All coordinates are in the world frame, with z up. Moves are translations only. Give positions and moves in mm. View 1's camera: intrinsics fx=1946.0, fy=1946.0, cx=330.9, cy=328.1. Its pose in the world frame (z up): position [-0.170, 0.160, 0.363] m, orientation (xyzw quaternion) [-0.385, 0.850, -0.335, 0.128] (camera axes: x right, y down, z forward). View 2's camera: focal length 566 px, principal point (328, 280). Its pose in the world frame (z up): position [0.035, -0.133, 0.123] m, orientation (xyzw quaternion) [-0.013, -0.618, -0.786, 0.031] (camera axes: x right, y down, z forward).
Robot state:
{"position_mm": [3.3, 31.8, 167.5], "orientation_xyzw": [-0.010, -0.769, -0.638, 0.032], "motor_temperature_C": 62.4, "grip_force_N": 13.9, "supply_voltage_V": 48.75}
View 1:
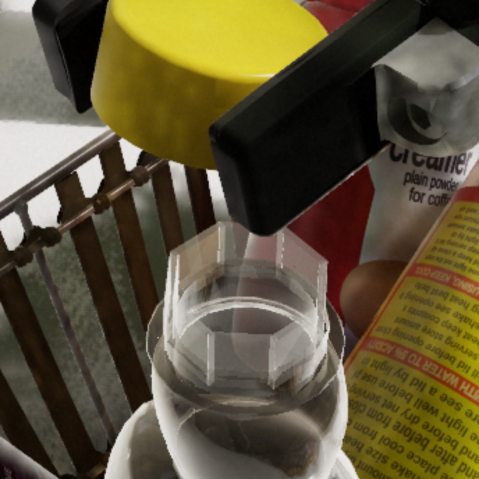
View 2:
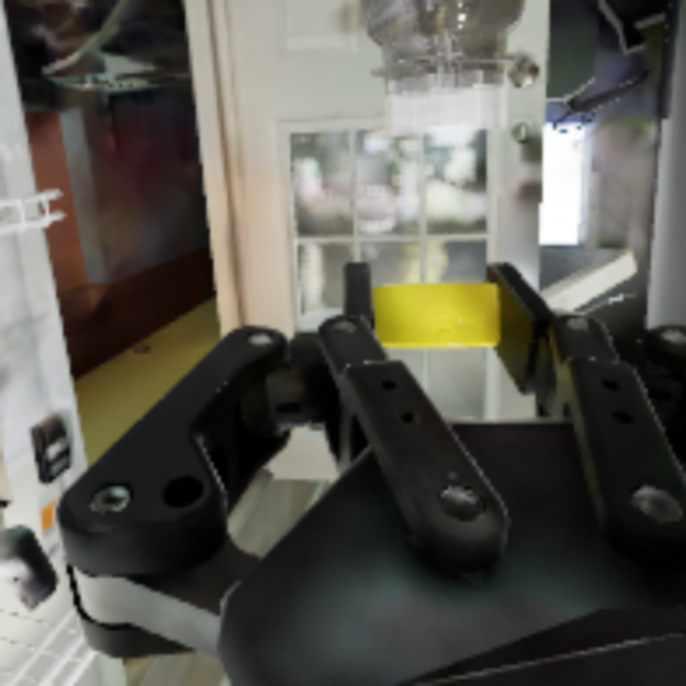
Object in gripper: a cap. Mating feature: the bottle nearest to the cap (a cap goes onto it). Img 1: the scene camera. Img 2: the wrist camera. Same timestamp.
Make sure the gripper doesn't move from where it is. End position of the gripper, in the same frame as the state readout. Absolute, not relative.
[3.3, 31.8, 167.5]
